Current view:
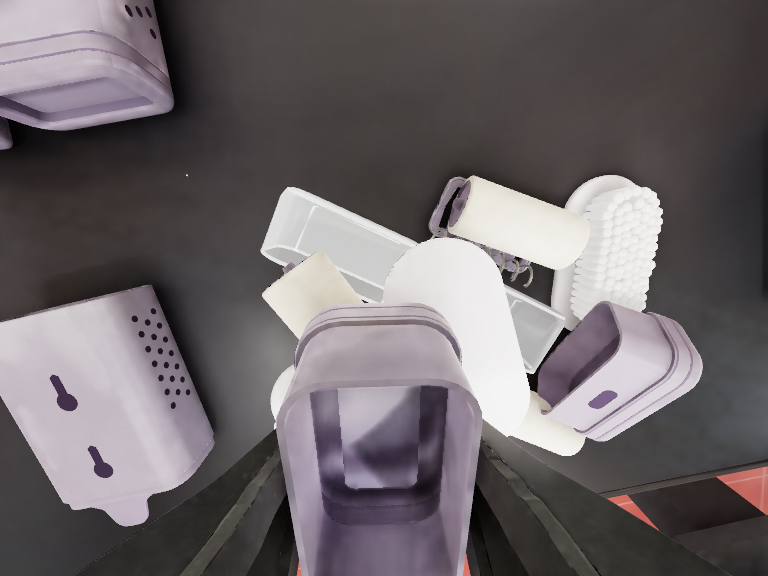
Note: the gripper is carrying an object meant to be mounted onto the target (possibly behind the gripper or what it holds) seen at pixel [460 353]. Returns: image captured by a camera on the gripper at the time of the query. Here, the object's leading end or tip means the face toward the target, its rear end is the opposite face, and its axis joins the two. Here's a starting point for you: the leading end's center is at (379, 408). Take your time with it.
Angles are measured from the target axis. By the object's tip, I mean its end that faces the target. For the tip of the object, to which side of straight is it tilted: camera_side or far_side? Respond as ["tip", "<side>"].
["tip", "camera_side"]
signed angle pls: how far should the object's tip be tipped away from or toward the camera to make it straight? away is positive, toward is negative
+7°
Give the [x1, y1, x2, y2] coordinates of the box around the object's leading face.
[301, 299, 452, 492]
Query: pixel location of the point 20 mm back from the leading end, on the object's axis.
(381, 465)
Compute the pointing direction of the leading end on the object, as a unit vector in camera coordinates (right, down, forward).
[-0.03, -0.34, 0.94]
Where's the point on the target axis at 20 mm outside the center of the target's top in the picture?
(476, 379)
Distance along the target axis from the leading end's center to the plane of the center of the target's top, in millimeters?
27 mm
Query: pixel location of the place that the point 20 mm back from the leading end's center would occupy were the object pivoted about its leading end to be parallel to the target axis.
(380, 457)
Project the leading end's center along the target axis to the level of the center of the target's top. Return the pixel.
(379, 366)
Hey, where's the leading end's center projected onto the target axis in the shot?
(484, 391)
